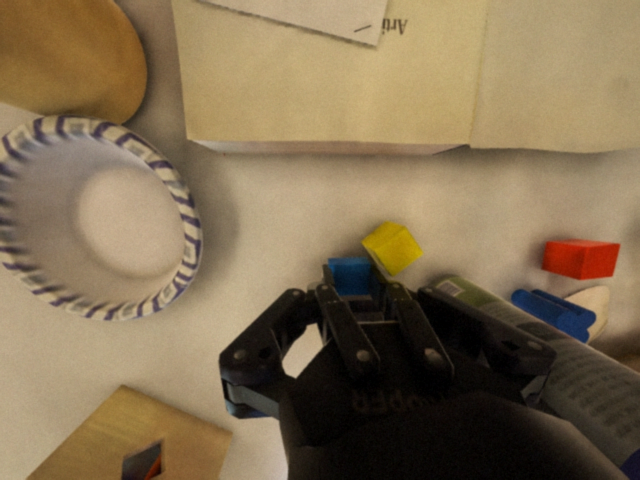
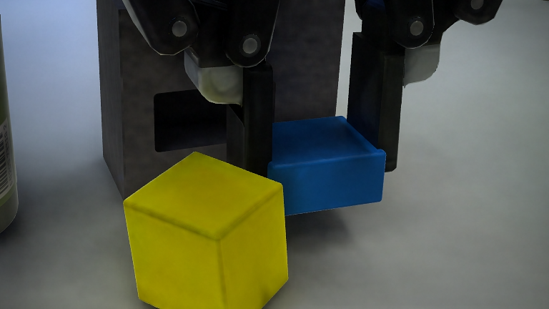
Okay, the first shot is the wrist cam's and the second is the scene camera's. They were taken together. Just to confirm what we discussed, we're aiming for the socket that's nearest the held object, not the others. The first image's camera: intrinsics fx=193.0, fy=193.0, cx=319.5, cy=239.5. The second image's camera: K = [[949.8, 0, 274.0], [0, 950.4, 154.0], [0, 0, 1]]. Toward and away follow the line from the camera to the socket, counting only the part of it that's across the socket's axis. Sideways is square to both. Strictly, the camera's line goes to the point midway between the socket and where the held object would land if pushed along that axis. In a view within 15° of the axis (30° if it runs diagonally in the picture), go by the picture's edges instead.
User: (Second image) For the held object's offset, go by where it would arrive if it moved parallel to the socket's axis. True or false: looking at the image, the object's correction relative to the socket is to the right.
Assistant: False
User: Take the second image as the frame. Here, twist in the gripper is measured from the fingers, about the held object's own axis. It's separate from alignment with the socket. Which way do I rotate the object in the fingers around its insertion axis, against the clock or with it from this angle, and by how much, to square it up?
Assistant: Against the clock, 2°
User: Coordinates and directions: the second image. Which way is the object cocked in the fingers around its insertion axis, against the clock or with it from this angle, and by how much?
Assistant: With the clock, 2°
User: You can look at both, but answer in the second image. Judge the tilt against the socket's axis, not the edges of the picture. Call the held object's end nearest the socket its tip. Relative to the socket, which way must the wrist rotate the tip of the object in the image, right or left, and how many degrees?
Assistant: Right, 2 degrees
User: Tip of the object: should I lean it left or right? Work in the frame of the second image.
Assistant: Right.
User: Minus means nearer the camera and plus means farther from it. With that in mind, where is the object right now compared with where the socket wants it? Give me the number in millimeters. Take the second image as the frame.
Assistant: +16.9 mm
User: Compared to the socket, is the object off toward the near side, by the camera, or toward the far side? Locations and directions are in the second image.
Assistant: Toward the far side, 16.9 mm.
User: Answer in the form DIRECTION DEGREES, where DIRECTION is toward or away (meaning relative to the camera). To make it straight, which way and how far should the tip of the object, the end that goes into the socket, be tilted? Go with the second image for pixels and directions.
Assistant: toward 3
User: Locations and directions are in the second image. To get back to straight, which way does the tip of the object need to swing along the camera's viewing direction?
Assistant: Toward the camera
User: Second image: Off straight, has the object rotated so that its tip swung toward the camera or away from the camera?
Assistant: Away from the camera
